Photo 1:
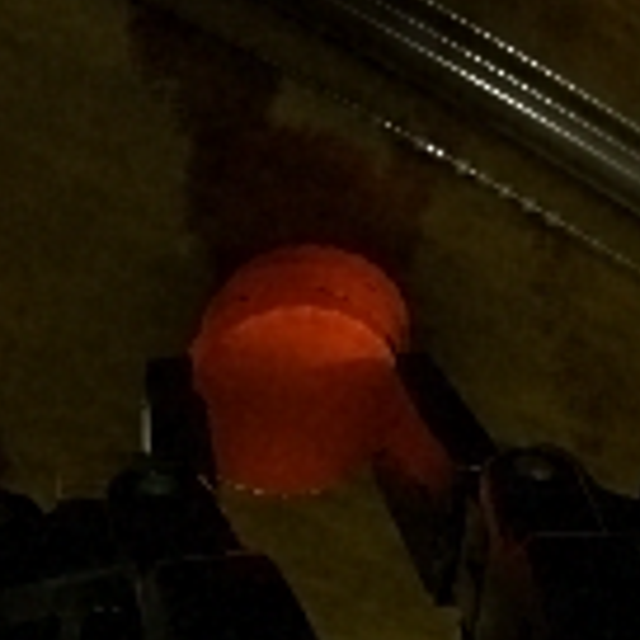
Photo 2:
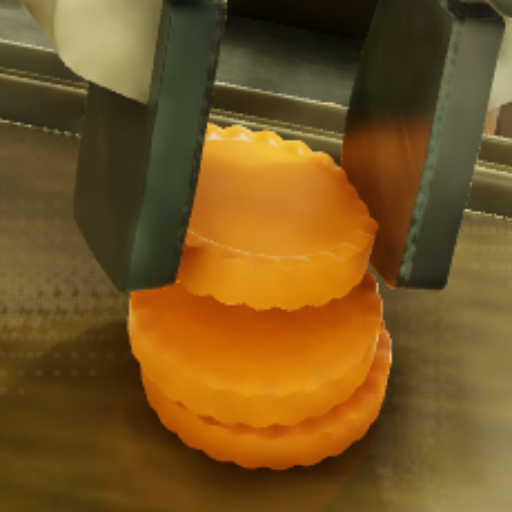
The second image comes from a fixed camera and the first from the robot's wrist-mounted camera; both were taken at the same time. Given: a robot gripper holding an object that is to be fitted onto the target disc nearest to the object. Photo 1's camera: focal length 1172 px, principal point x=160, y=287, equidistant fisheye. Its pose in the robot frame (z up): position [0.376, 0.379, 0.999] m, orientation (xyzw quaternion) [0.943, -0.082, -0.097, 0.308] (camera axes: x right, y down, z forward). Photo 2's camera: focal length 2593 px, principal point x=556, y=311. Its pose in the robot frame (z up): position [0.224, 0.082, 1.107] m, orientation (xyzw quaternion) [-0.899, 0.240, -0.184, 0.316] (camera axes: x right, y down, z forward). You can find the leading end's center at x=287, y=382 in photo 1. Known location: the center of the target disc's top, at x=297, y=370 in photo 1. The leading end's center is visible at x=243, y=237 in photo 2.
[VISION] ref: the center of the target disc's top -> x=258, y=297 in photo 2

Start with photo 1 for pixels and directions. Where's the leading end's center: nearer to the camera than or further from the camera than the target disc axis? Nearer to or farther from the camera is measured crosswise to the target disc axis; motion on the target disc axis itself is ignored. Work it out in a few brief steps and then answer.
Photo 1: leading end at x=287, y=382, target disc at x=297, y=370
Photo 2: leading end at x=243, y=237, target disc at x=258, y=297
Let g be the gap along the axis, d the offset away from photo 1's camera, and s the offset to the right in photo 1
s ≈ -1.5 mm
In photo 1 it looks 2.0 mm out along the axis: 0.65 g + 0.76 d = 2.0
In photo 2 it looks 7.1 mm out along the axis: 0.67 g - 0.68 d + 0.31 s = 7.1
Solving: g = 7.5 mm, d = -3.8 mm
Final answer: Nearer

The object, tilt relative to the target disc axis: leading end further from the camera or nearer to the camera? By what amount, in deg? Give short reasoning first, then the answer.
Leading end at x=287, y=382
10 mm back along its center line: x=297, y=418
If it were straight, that would be at x=283, y=429
The difference has a component of 9.9 px nearer to the camera
At about 5.13 px/mm, that's 9.9 / 5.13 = 1.9 mm
Its tail end leans asin(1.9 / 10) = 11° that way, so its leading end points further from the camera
Final answer: Further, 11 deg

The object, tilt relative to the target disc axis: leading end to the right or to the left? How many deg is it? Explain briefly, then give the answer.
Leading end at x=287, y=382
10 mm back along its center line: x=297, y=418
If it were straight, that would be at x=283, y=429
The difference has a component of 13.1 px to the right
At about 7.06 px/mm, that's 13.1 / 7.06 = 1.9 mm
Its tail end leans asin(1.9 / 10) = 11° that way, so its leading end points to the left
Final answer: Left, 11 deg

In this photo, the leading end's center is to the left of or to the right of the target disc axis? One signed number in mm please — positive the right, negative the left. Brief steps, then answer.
Leading end at x=287, y=382, target disc at x=297, y=370
Gap along the axis ≈ 7.4 mm
Pushed straight on, it lands at x=289, y=350
Its miss has a component of 9.8 px to the left
Scale that way ≈ 6.48 px/mm
Offset = 9.8 / 6.48 = 1.5 mm
Final answer: -1.5
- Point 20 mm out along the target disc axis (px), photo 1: x=291, y=461
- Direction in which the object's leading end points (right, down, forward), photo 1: [-0.05, -0.43, 0.90]
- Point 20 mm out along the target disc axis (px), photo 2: x=274, y=188
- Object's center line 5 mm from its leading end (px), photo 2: x=251, y=204
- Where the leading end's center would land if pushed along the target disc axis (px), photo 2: x=237, y=277

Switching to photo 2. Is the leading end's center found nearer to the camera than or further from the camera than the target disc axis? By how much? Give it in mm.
Further, 2.9 mm

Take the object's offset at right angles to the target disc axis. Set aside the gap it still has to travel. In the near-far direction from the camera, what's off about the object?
It's too far from the camera.
